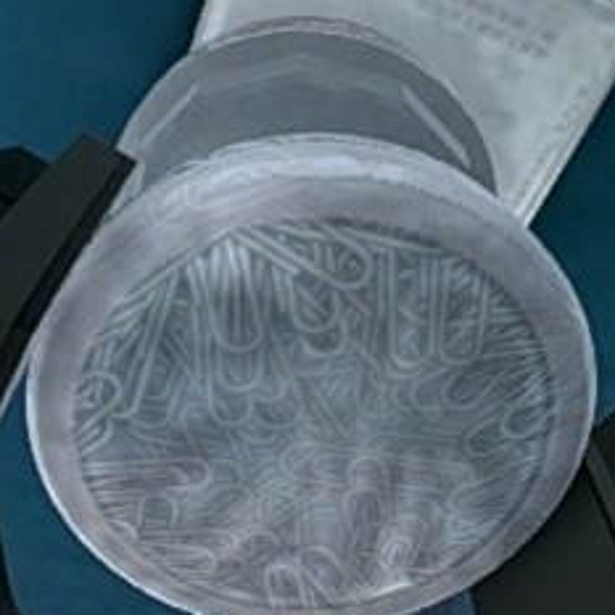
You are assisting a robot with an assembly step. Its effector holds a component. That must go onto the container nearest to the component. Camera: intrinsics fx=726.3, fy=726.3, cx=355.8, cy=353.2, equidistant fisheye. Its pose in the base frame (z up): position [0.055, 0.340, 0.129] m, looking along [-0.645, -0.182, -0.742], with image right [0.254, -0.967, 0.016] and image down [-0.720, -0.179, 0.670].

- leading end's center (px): (312, 400)
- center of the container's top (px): (298, 250)
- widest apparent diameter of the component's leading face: 521 px
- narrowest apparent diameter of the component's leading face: 446 px
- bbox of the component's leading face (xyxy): [47, 135, 568, 582]
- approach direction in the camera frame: [-0.02, -0.67, 0.74]
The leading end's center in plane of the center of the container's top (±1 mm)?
no
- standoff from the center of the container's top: 31.0 mm
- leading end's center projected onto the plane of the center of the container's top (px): (318, 250)
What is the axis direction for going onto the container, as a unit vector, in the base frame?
[0.00, 0.00, -1.00]
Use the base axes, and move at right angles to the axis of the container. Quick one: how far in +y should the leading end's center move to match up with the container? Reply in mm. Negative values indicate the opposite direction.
2.9
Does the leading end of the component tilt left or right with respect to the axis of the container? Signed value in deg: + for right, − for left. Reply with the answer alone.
-4
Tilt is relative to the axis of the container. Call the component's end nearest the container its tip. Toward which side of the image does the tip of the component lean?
Left
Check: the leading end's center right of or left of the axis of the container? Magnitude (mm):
right, 3.0 mm
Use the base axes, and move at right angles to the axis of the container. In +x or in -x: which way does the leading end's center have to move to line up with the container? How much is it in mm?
-x, 0.7 mm
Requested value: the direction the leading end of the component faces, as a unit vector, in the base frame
[-0.22, 0.04, -0.97]
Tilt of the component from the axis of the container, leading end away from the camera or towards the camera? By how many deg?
away, 12°
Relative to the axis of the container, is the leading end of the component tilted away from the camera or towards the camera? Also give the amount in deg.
away, 12°
